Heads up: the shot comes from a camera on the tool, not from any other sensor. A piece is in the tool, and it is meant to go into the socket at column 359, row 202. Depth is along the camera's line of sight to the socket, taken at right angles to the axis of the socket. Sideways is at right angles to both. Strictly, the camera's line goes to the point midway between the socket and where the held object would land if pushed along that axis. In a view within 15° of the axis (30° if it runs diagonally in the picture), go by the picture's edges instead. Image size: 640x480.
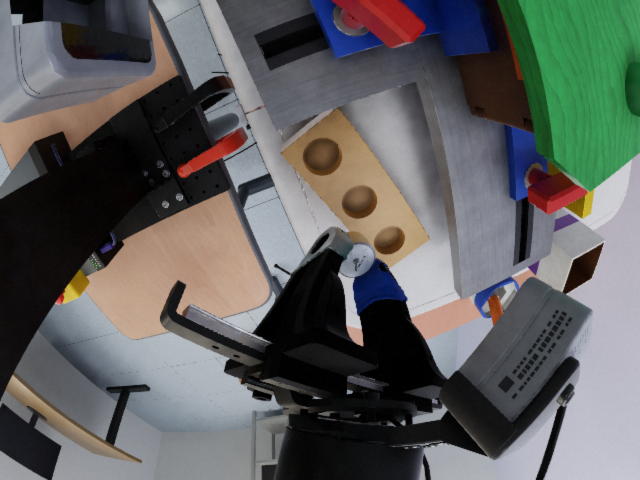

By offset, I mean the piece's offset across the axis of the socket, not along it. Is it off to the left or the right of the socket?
left
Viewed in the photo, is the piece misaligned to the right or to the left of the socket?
Left
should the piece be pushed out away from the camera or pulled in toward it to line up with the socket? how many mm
pulled in toward the camera, 9.8 mm
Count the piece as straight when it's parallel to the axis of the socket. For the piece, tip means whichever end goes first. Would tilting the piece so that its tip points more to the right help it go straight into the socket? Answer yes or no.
yes
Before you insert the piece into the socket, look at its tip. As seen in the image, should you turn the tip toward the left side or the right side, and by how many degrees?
The right side, 6 degrees
